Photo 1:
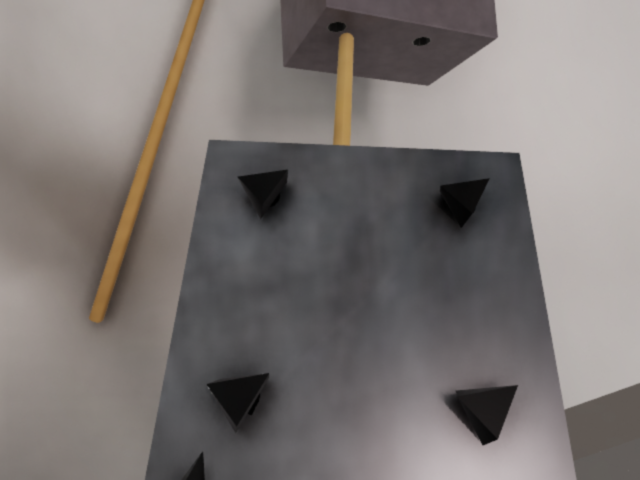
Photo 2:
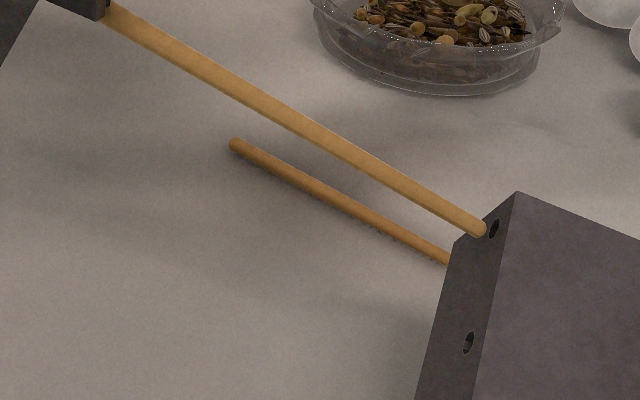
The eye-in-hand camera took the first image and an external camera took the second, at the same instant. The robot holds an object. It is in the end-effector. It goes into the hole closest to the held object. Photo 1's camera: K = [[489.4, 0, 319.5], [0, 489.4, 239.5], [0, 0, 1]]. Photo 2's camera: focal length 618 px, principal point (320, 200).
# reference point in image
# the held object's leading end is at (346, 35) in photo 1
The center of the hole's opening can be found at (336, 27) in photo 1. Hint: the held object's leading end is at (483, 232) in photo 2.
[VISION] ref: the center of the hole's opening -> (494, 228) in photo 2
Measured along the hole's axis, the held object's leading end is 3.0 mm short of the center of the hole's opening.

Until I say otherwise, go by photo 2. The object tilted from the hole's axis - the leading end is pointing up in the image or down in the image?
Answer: down
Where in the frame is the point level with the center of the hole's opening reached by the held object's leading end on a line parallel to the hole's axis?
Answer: (494, 236)
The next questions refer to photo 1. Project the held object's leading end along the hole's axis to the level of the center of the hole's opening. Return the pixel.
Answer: (346, 26)
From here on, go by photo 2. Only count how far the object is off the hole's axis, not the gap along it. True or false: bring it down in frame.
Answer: False
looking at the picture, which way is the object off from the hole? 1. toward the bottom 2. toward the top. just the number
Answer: 1
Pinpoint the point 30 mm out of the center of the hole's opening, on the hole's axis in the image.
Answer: (392, 187)
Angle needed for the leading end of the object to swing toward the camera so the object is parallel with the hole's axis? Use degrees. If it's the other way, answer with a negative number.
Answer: -1
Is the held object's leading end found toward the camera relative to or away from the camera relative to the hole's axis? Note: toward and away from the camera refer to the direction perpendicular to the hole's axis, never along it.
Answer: toward
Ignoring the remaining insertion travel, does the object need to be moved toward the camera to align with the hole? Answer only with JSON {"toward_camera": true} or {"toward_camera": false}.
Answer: {"toward_camera": false}
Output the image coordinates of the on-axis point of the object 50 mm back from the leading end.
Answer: (323, 138)
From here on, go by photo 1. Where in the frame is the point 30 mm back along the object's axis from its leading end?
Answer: (342, 120)
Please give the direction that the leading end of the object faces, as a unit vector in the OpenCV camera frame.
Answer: [0.05, -0.98, 0.20]
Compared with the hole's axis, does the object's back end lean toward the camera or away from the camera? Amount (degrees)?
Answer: toward, 6 deg
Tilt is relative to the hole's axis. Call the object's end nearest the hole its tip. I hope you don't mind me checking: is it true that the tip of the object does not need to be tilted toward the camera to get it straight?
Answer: No
